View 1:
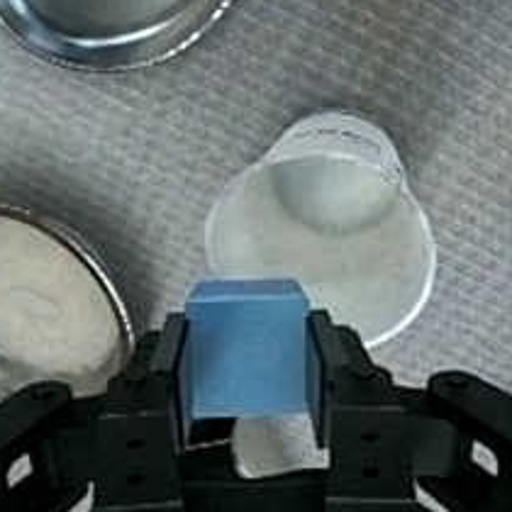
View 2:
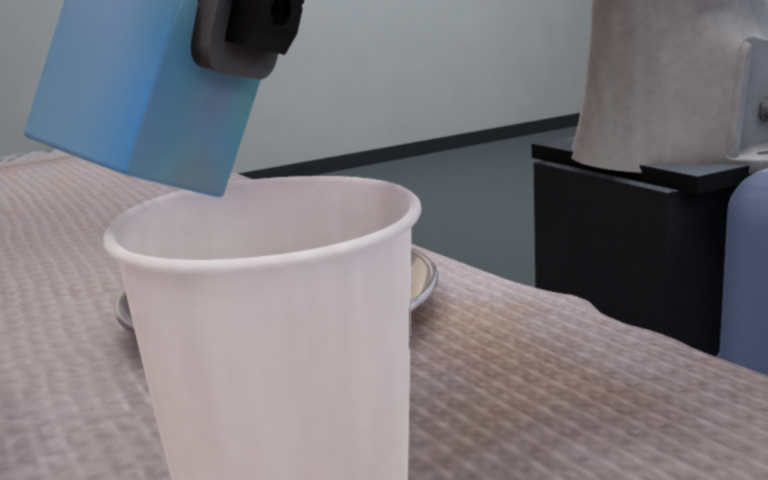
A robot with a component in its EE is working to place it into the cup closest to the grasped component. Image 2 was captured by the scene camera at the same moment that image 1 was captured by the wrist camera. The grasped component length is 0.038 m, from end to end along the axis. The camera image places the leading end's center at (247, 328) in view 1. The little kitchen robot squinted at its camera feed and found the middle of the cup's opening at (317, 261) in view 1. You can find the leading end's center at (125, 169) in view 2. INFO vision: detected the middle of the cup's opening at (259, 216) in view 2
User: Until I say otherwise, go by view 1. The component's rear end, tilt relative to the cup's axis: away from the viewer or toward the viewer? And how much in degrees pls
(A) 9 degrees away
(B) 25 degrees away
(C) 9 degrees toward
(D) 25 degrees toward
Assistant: D

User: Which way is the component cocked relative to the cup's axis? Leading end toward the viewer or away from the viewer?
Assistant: away

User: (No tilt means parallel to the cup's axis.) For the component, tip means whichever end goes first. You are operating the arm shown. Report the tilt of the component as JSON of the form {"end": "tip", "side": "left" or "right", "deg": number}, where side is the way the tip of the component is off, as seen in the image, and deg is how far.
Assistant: {"end": "tip", "side": "left", "deg": 6}

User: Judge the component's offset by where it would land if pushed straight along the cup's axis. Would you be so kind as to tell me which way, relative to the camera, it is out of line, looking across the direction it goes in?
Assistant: Away from the camera

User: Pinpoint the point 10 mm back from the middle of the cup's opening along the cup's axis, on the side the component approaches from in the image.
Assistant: (314, 276)

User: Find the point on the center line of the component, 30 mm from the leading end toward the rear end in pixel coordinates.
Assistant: (248, 351)

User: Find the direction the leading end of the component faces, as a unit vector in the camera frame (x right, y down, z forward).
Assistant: [0.00, -0.08, 1.00]

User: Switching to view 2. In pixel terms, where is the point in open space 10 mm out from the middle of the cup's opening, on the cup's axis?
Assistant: (254, 174)

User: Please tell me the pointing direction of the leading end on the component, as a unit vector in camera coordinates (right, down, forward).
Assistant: [-0.32, 0.95, 0.05]

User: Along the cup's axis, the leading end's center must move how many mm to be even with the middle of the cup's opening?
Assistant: 14.1 mm

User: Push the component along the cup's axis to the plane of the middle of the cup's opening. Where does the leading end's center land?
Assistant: (135, 229)

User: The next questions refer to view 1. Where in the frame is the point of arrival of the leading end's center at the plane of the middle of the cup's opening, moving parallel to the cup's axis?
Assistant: (255, 304)
